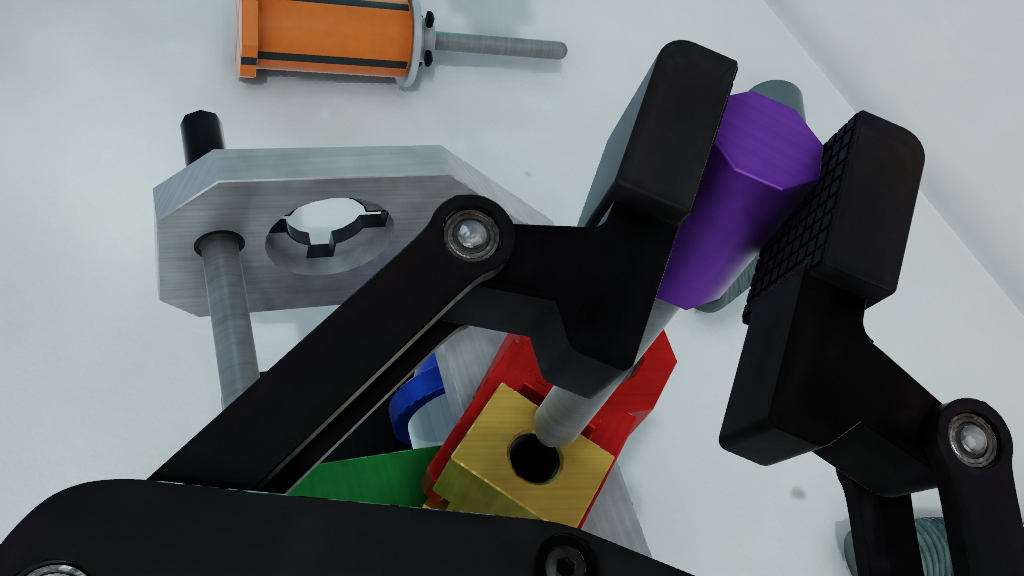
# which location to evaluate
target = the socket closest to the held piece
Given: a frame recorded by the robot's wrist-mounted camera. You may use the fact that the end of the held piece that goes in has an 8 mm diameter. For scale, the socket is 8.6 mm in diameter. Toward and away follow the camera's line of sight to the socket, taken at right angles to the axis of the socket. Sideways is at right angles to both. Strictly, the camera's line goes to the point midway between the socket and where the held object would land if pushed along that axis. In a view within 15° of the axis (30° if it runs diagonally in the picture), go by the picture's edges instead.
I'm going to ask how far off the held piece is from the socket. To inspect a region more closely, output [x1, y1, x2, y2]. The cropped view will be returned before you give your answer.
[440, 370, 590, 520]
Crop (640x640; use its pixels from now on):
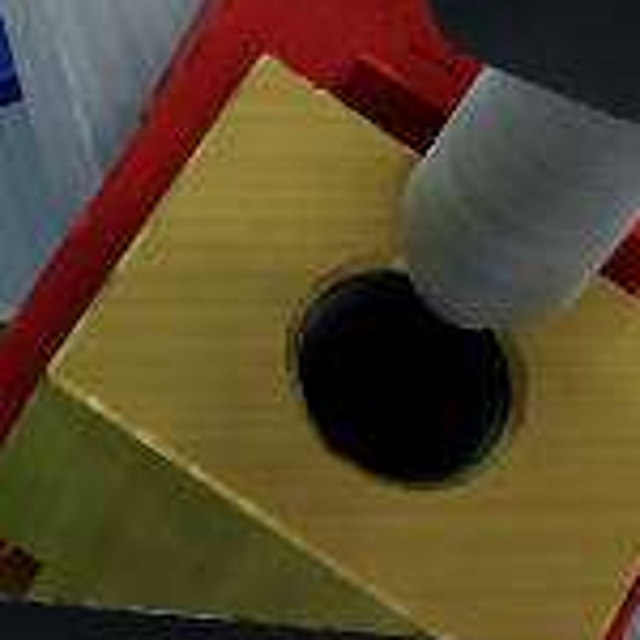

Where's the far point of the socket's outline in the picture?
(462, 295)

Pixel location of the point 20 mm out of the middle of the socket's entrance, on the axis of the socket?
(573, 146)

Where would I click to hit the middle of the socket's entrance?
(406, 372)

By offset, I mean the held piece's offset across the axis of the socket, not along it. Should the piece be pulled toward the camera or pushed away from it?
pulled

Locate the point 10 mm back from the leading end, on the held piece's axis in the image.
(547, 163)

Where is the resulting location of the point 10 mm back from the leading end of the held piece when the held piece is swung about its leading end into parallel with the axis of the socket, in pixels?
(551, 158)

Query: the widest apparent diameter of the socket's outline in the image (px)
222 px

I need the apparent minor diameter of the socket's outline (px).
190 px

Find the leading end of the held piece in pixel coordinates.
(468, 271)

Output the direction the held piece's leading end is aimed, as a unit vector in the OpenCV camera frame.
[-0.27, 0.53, 0.80]

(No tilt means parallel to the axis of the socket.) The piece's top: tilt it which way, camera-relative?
Away from the camera.

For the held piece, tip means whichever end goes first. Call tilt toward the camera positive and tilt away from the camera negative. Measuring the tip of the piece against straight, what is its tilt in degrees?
-2°

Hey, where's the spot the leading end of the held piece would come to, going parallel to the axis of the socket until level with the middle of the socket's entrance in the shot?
(439, 310)

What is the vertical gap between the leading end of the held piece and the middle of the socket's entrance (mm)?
3.7 mm
